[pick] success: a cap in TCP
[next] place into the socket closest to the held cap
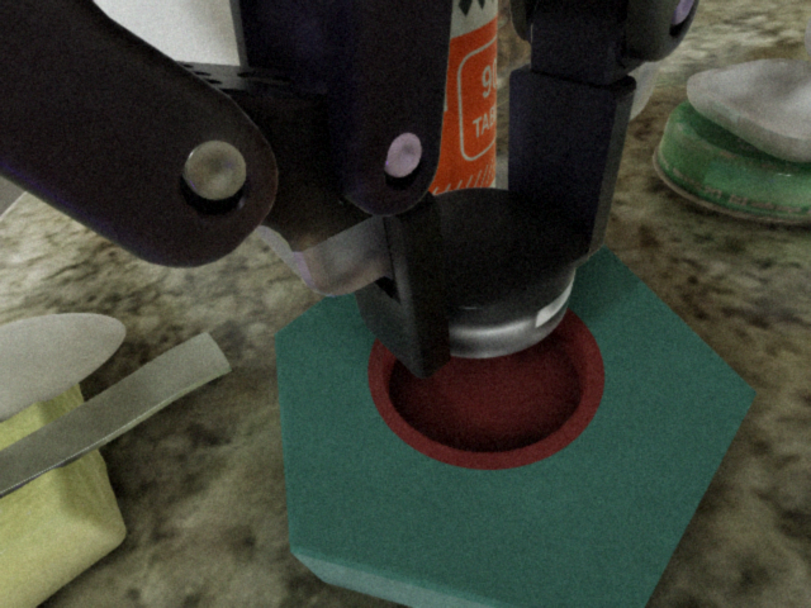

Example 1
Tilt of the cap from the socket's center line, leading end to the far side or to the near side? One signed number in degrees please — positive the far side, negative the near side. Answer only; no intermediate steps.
1

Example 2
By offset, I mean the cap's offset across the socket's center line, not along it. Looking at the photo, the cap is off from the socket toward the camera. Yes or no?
No

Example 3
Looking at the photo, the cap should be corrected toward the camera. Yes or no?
Yes

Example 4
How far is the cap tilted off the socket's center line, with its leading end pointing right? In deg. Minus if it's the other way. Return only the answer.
-1
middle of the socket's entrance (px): (480, 357)
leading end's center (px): (475, 287)
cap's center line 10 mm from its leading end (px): (475, 253)
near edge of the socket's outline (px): (483, 452)
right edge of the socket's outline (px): (585, 356)
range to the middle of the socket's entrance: 9.5 cm
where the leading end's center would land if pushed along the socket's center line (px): (476, 307)
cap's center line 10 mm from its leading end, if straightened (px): (474, 253)
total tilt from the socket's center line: 1 degree
